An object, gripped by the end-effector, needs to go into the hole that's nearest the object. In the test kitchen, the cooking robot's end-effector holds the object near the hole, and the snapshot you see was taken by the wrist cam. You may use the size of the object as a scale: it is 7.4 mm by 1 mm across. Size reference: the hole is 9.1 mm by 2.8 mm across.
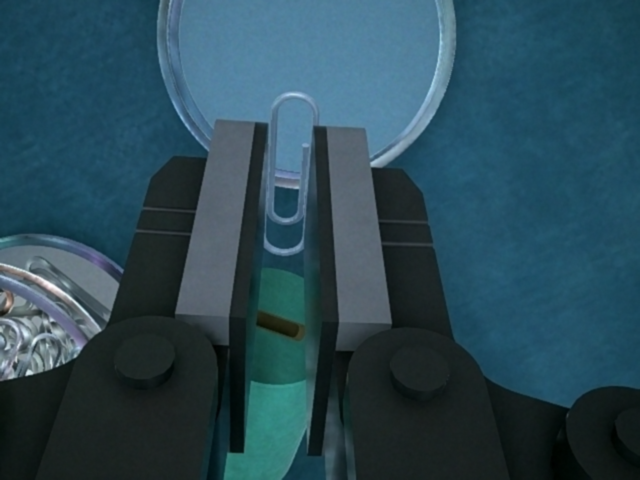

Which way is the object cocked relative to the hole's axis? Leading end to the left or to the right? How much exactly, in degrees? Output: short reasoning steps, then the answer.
Leading end at (282, 254)
20 mm back along its center line: (289, 143)
If it were straight, that would be at (309, 156)
The difference has a component of 23.4 px to the left
At about 7.54 px/mm, that's 23.4 / 7.54 = 3.1 mm
Its rear end leans asin(3.1 / 20) = 9° that way, so its leading end points to the right
=> right, 9 deg

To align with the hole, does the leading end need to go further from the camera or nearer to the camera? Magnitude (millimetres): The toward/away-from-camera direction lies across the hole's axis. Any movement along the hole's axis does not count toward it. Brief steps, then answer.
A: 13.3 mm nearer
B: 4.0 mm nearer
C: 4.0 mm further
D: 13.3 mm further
Leading end at (282, 254), hole at (271, 322)
Gap along the axis ≈ 11.8 mm
Pushed straight in, it lands at (270, 301)
Its miss has a component of 20.0 px further from the camera
Scale that way ≈ 4.98 px/mm
Offset = 20.0 / 4.98 = 4.0 mm
=> B

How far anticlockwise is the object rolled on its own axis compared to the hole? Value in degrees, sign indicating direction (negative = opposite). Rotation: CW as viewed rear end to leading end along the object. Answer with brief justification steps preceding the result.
Across its leading end, its midline runs from (263, 253) to (302, 255)
Matched to the hole, that would run from (264, 250) to (301, 258)
So it's rolled about 13° anticlockwise
=> 13

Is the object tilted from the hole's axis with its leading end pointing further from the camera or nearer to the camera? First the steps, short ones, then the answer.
If it were straight, the object would be seen about 42° from end-on
It's seen about 48° from end-on
Its rear end leans 48 - 42 = 6° further from the camera, so its leading end points nearer to the camera
=> nearer
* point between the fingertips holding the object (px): (286, 211)
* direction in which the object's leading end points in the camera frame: [-0.07, 0.75, 0.65]
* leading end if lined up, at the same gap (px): (284, 276)
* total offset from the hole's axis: 4.2 mm
